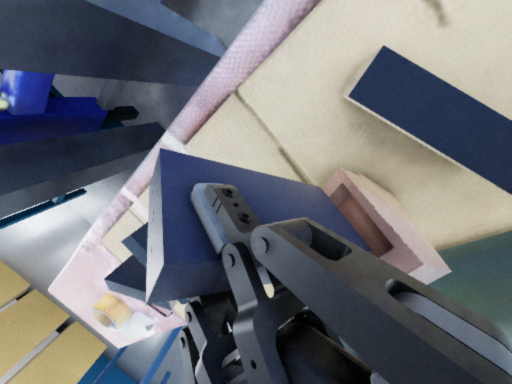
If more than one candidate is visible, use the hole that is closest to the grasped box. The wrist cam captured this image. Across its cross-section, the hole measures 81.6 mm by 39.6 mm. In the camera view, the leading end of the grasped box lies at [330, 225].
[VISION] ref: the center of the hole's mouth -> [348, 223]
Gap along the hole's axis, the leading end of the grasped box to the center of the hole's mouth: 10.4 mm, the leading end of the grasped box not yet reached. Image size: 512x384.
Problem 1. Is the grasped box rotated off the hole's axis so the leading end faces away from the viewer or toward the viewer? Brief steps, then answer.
Leading end at [330, 225]
50 mm back along its center line: [294, 223]
If it were straight, that would be at [287, 212]
The difference has a component of 7.5 px toward the viewer
At about 0.65 px/mm, that's 7.5 / 0.65 = 11.5 mm
Its tail end leans asin(11.5 / 50) = 13° that way, so its leading end points away from the viewer
Answer: away
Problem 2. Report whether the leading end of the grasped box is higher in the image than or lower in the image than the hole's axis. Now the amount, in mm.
7.0 mm lower
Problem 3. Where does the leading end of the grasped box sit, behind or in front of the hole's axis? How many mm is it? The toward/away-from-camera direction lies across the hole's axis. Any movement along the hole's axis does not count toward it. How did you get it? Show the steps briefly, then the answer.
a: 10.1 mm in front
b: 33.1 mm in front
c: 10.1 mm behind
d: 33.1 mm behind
Leading end at [330, 225], hole at [348, 223]
Gap along the axis ≈ 10.4 mm
Pushed straight in, it lands at [338, 227]
Its miss has a component of 8.4 px away from the viewer
Scale that way ≈ 0.83 px/mm
Offset = 8.4 / 0.83 = 10.1 mm
Answer: c
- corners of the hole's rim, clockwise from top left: [342, 182], [394, 247], [355, 275], [319, 208]
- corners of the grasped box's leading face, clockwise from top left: [320, 186], [372, 249], [342, 271], [300, 208]
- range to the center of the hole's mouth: 20.5 cm
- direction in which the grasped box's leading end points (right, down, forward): [0.81, 0.14, 0.57]
